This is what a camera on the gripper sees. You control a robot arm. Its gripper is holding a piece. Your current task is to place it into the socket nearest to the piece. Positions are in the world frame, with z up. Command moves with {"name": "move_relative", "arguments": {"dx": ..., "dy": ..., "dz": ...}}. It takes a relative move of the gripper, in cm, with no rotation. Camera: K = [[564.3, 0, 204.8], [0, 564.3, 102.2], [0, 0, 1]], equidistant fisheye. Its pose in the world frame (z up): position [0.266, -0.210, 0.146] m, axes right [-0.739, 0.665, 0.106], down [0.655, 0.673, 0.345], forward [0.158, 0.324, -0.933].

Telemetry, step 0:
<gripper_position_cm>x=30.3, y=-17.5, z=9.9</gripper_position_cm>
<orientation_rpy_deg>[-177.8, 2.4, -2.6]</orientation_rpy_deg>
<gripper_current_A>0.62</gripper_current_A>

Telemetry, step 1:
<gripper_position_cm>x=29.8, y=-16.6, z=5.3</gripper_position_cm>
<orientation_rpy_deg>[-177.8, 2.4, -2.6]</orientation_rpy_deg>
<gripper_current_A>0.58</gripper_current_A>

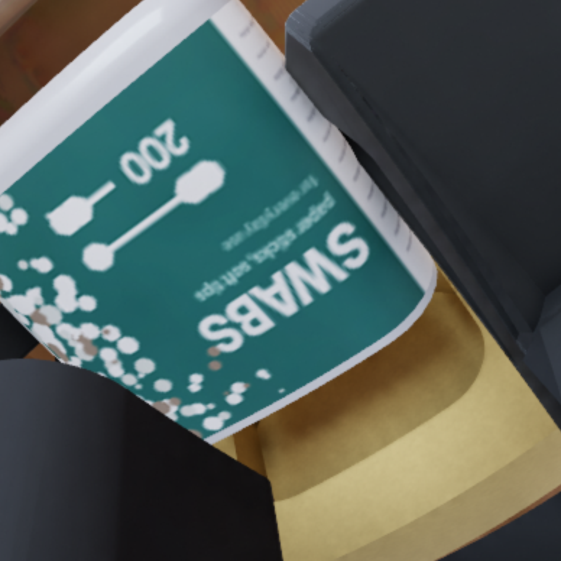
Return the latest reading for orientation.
[-177.8, 2.4, -2.6]
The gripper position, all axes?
x=29.8, y=-16.6, z=5.3
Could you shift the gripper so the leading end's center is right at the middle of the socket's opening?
{"name": "move_relative", "arguments": {"dx": 0.2, "dy": 2.7, "dz": -0.3}}
